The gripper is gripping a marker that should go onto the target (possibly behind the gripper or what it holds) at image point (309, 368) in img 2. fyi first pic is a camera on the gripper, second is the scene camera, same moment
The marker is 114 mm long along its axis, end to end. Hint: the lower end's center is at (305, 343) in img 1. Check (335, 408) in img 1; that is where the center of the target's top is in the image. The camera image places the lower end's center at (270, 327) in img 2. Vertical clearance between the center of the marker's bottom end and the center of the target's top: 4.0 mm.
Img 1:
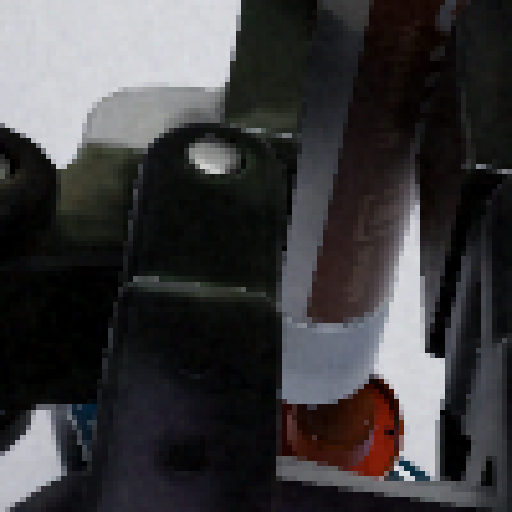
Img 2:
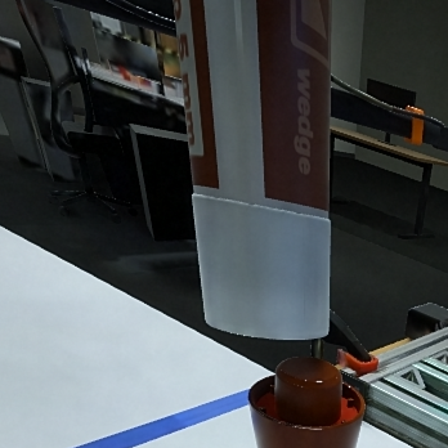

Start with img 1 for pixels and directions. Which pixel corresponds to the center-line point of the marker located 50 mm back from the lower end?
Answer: (362, 76)
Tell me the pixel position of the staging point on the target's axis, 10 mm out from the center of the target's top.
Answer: (343, 377)
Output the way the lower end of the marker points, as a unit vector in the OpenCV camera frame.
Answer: [-0.08, 0.72, 0.69]
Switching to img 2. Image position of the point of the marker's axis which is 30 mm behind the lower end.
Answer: (259, 85)
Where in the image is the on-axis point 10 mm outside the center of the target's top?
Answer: (311, 305)
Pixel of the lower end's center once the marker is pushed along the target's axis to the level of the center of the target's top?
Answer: (270, 350)
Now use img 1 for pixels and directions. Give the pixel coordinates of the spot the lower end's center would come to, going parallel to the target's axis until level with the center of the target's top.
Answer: (303, 356)
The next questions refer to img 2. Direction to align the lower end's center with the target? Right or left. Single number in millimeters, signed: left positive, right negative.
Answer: -6.0
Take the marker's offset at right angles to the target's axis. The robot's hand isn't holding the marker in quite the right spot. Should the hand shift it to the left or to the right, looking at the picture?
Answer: It should shift it to the right.
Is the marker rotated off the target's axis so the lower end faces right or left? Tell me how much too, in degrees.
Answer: right, 1°
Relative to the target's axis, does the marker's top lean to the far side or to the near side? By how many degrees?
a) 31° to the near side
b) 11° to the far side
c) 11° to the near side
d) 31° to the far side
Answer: b
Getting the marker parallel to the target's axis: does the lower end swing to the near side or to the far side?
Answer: far side
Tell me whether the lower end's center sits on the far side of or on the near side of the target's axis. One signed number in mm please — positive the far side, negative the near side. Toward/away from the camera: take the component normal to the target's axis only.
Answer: 5.1
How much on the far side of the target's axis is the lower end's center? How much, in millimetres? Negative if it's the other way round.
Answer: 5.1
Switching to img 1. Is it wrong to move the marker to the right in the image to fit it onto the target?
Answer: No
